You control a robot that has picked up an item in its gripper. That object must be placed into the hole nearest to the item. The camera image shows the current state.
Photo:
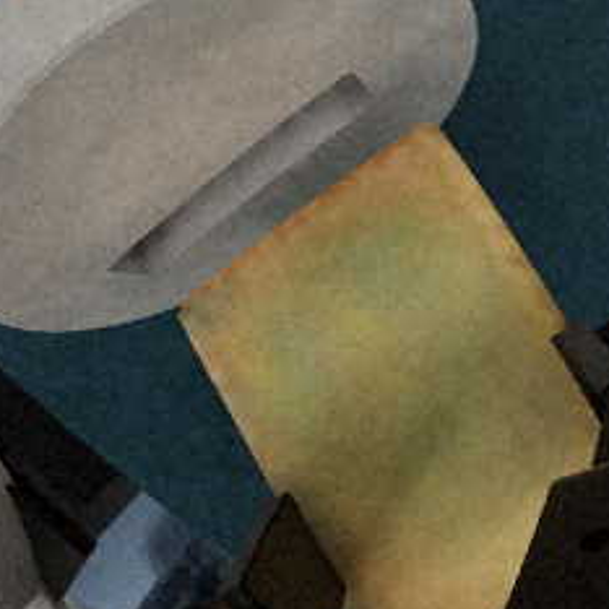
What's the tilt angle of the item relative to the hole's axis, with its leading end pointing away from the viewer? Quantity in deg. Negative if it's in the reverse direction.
-1.1
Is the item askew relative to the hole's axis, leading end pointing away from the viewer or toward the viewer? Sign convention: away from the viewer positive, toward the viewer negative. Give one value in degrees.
-1.1
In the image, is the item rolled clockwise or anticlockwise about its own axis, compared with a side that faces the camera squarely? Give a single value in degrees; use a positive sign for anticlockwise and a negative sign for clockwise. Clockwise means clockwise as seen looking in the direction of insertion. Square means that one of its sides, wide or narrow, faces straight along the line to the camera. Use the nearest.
14.5
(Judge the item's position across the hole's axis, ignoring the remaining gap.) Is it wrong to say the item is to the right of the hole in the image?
No
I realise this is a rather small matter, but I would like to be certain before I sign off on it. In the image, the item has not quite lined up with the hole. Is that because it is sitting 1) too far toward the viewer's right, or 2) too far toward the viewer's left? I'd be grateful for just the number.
1
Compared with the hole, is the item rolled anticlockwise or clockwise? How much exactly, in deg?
0.7 degrees clockwise
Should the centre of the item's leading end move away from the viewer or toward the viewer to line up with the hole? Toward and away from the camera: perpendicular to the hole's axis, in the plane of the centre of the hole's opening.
toward
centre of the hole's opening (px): (236, 184)
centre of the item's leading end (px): (304, 216)
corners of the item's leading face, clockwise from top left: (174, 300), (425, 114), (438, 135), (210, 300)
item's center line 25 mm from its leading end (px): (365, 315)
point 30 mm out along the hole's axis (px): (303, 302)
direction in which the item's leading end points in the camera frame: [-0.52, -0.85, 0.12]
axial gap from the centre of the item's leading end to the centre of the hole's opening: 13 mm
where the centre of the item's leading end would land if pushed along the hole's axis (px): (276, 168)
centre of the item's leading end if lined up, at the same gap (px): (264, 234)
